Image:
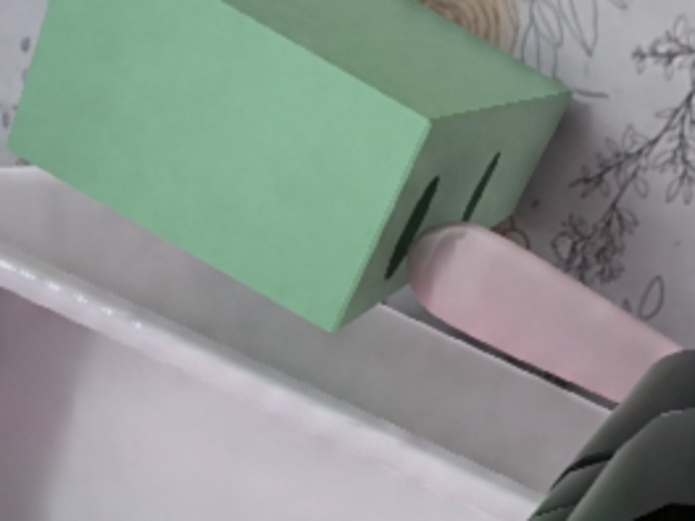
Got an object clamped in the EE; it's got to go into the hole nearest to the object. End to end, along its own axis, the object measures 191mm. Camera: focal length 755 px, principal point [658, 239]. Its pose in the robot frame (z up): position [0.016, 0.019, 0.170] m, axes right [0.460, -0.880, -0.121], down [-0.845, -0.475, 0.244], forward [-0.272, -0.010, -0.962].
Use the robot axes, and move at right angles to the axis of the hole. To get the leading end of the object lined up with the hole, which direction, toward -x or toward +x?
+x

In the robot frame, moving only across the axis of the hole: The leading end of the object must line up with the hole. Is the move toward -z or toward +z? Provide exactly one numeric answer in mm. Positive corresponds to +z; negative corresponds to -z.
-0.9

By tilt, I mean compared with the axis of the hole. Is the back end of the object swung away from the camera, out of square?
Yes

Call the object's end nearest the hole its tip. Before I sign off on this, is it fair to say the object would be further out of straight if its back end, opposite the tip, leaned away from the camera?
Yes

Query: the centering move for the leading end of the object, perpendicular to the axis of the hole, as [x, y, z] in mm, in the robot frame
[2.1, -0.1, -0.9]

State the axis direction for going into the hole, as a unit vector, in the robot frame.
[0.03, 1.00, 0.00]

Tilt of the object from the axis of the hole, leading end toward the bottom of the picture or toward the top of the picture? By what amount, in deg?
Down, 2°
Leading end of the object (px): [409, 246]
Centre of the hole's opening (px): [411, 229]
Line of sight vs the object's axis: 78°
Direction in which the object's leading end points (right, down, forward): [-0.88, -0.47, -0.07]
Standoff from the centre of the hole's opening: 1.1 mm
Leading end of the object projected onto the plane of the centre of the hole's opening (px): [403, 242]
